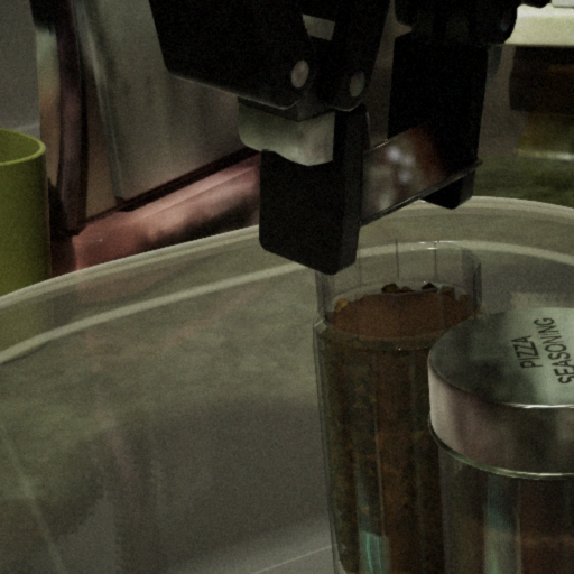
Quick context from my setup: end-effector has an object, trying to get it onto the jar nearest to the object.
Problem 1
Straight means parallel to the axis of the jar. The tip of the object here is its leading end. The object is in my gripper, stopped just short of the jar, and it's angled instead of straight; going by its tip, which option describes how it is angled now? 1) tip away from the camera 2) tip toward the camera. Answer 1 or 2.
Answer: 2
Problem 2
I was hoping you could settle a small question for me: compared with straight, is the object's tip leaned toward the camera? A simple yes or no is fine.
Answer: Yes
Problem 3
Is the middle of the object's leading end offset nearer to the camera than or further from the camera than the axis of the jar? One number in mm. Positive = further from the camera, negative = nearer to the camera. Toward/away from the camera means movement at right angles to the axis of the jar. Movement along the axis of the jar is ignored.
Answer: 0.1
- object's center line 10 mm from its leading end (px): (374, 168)
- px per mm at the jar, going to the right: 4.4
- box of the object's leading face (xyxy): [303, 165, 484, 251]
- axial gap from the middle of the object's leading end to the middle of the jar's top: 13.4 mm
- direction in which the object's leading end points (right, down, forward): [0.43, 0.90, 0.05]
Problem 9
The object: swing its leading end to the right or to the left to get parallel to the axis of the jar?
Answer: left
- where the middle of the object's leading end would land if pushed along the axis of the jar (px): (397, 264)
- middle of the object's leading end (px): (393, 208)
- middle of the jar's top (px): (397, 264)
